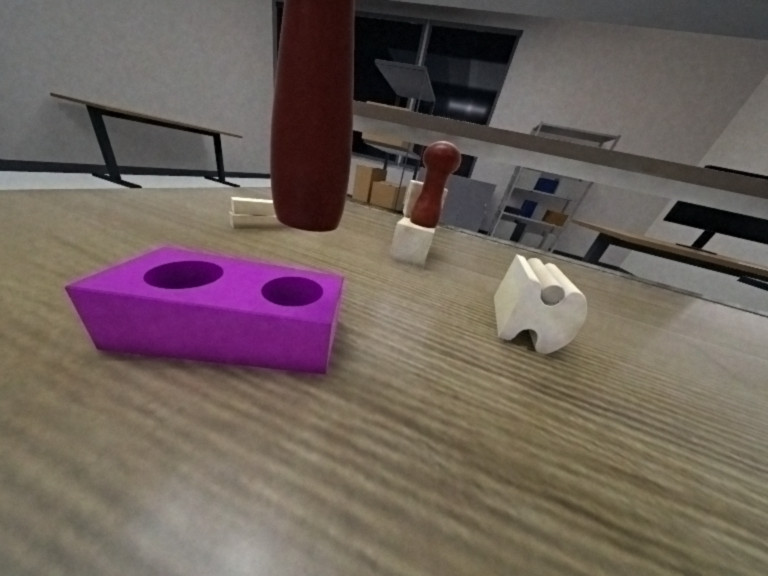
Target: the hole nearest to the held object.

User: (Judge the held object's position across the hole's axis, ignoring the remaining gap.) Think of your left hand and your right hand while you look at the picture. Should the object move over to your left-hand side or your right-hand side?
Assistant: It should move over to the left-hand side.

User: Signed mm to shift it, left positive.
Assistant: 3.6 mm

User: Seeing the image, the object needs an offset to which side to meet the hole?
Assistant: The left

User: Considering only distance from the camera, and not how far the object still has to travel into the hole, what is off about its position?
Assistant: It is too close to the camera

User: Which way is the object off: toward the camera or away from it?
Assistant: Toward the camera, 3.8 mm.
